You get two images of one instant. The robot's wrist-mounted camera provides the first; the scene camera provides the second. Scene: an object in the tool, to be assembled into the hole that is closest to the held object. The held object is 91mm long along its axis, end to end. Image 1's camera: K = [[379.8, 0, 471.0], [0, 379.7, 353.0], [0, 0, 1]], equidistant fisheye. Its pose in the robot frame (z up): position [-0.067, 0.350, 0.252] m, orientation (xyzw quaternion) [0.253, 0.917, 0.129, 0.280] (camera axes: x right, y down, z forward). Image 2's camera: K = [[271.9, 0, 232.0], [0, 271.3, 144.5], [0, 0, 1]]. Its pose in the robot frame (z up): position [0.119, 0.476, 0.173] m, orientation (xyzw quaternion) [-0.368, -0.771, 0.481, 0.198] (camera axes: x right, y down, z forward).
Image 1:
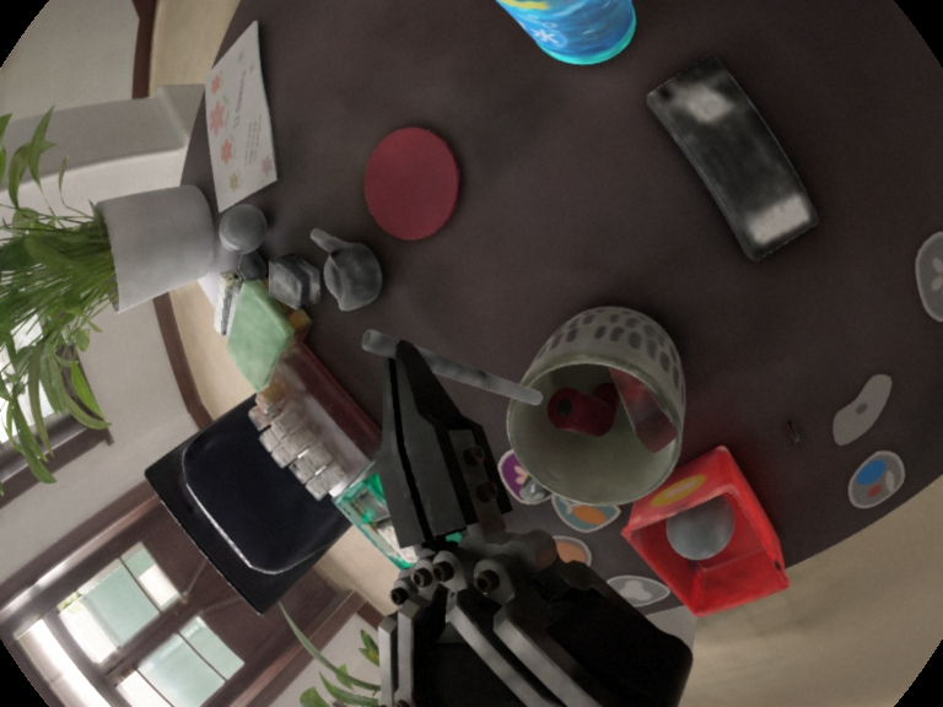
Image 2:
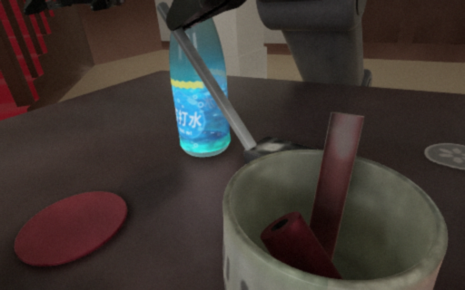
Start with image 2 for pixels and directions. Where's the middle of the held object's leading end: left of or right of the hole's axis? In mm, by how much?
9.5 mm right

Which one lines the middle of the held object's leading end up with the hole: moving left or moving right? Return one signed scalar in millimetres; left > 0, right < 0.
+9.5

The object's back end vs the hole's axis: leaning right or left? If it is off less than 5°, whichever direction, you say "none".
none

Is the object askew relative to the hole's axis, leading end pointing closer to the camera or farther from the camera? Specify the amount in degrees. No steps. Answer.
0°
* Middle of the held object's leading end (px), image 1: (537, 398)
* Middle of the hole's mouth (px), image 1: (564, 407)
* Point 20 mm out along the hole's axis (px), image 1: (545, 401)
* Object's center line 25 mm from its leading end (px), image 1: (504, 387)
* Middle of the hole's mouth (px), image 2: (279, 224)
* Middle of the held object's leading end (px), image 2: (252, 148)
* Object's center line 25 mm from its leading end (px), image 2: (226, 107)
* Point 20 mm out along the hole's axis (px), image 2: (258, 191)
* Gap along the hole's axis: 40.2 mm
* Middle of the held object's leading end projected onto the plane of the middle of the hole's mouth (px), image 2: (294, 214)
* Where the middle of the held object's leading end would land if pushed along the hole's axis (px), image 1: (578, 412)

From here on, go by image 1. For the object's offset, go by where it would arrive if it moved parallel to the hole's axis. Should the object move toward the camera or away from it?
away

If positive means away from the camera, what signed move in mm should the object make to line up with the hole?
+9.6 mm
